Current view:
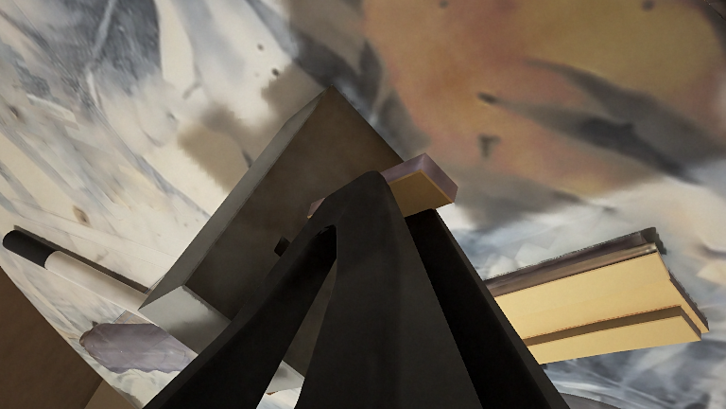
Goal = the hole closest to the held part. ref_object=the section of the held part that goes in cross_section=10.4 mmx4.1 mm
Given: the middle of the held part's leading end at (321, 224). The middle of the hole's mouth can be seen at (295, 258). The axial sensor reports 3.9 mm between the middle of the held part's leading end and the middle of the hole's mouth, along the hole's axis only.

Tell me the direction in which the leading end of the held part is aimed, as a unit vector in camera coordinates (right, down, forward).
[-0.70, 0.26, 0.66]
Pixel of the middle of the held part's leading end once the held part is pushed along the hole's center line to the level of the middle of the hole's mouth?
(311, 229)
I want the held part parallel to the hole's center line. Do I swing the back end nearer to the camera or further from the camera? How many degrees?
0°
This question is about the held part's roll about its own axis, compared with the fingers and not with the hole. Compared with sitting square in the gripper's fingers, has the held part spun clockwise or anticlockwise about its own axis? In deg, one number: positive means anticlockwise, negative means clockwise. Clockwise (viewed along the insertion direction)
0
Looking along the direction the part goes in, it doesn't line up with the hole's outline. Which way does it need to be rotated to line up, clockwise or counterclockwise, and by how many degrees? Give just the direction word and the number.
clockwise 8
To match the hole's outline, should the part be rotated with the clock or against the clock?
with
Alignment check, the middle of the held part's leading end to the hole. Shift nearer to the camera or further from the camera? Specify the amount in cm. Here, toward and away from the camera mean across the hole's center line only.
0.81 cm nearer
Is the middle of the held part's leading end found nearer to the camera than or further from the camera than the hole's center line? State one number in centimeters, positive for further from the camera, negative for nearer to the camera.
0.81
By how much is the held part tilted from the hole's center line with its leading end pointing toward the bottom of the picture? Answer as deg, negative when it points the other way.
-5
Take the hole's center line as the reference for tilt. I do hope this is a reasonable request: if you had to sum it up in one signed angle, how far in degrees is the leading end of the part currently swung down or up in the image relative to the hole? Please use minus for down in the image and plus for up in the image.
+5°
